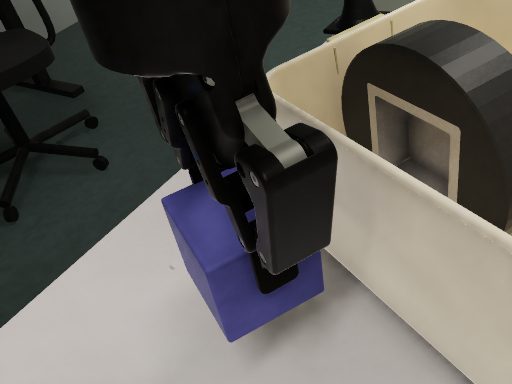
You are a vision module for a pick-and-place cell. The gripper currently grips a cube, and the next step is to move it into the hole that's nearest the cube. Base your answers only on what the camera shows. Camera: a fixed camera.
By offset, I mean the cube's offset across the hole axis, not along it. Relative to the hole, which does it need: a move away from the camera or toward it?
away
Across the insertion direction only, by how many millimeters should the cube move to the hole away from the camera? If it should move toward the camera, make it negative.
+2.5 mm
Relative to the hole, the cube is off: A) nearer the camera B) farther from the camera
A
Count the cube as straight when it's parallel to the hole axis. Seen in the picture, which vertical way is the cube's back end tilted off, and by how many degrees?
Up, 2°
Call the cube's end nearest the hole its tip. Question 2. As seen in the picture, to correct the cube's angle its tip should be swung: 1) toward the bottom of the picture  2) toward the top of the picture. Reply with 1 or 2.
2
